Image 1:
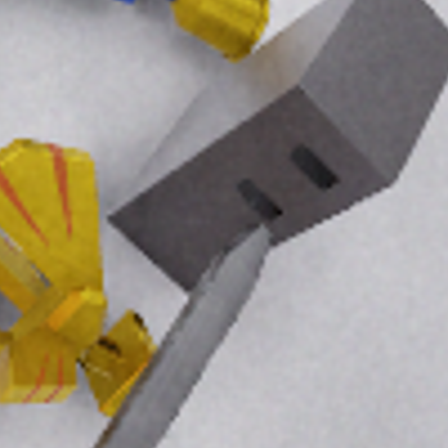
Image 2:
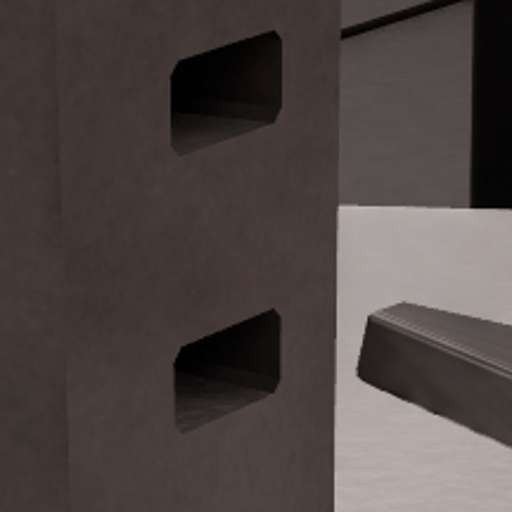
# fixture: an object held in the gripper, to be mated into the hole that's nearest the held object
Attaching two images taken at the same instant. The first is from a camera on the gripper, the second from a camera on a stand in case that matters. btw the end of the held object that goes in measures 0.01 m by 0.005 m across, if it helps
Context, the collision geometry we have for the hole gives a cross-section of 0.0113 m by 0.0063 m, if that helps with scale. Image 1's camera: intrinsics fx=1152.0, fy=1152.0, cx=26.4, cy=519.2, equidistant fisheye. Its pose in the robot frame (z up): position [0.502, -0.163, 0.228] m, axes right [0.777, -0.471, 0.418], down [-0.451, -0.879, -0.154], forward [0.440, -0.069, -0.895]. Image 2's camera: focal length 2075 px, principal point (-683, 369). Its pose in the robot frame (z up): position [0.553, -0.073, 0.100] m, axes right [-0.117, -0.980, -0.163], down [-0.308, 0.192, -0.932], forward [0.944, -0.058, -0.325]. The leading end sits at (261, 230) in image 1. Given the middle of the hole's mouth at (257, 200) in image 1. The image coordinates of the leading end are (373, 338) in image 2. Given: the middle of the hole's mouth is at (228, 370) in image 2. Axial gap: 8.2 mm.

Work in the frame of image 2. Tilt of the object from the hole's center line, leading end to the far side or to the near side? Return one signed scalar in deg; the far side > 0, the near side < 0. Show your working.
If it were straight, the object would be seen about 59° from end-on
It's seen about 65° from end-on
Its back end leans 65 - 59 = 6° to the far side, so its leading end points to the near side
Final answer: -6

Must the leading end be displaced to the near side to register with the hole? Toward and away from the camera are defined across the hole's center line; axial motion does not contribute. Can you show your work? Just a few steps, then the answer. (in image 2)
Image 2: leading end at (373, 338), hole at (228, 370)
Image 1: leading end at (261, 230), hole at (257, 200)
Let g be the gap along the axis, d the offset away from image 2's camera, and s the offset downward in image 2
s ≈ -4.1 mm
In image 2 it looks 7.9 mm out along the axis: 0.83 g + 0.55 d + 0.01 s = 7.9
In image 1 it looks 4.1 mm across the axis (right is positive): 0.75 d - 0.67 s = 4.1
Solving: g = 8.4 mm, d = 1.8 mm
Final answer: yes

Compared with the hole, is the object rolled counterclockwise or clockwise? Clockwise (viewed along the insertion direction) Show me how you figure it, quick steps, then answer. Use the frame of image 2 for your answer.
Across its leading end, its midline runs from (365, 374) to (381, 302)
Matched to the hole, that would run from (367, 373) to (378, 303)
So it's rolled about 6° clockwise
Final answer: clockwise

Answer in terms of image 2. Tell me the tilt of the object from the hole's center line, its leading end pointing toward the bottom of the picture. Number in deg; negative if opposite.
-6
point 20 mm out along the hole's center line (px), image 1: (219, 260)
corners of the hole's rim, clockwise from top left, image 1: (231, 187), (248, 177), (284, 213), (267, 222)
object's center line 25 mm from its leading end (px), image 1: (207, 317)
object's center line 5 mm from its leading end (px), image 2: (448, 362)
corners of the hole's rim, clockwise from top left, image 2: (173, 350), (281, 305), (280, 390), (174, 438)
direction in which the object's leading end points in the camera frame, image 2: [-0.57, -0.31, 0.76]
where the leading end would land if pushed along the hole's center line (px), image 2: (259, 316)
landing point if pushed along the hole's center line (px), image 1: (276, 206)

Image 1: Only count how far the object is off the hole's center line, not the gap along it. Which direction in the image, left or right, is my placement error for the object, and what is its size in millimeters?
Right, 4.1 mm

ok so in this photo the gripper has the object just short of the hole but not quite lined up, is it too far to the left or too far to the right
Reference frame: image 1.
too far to the right

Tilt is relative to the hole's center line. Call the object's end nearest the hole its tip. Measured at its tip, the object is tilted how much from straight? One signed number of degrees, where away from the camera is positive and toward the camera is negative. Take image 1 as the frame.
-8°

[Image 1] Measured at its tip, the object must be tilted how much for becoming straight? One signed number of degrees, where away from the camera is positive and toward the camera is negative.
+8°
